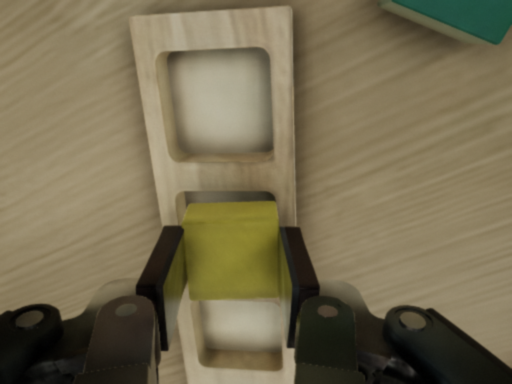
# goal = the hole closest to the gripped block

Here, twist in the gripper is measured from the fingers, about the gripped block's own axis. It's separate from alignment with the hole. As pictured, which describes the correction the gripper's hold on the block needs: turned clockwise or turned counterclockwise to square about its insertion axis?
It needs to be turned clockwise.
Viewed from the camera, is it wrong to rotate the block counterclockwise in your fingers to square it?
Yes
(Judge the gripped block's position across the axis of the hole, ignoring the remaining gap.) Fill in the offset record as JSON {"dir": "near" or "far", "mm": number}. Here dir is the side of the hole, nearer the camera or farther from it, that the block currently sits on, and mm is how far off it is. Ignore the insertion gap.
{"dir": "near", "mm": 4.6}
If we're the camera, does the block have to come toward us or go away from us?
away from us
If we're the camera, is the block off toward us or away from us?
toward us
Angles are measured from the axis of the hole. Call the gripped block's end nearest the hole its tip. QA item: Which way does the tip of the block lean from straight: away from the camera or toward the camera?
The tip leans 4° away from the camera.
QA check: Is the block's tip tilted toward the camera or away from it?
The tip is tilted 4° away from the camera.
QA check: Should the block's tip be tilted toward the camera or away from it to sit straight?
The tip should be tilted 4° toward the camera.
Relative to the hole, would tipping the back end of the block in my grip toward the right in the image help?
No
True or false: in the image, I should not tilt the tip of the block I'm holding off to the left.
True
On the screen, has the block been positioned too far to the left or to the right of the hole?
It has been positioned too far to the right.
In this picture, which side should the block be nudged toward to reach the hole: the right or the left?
It should be nudged toward the left.
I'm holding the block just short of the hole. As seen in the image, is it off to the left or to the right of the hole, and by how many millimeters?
To the right, 2.5 mm
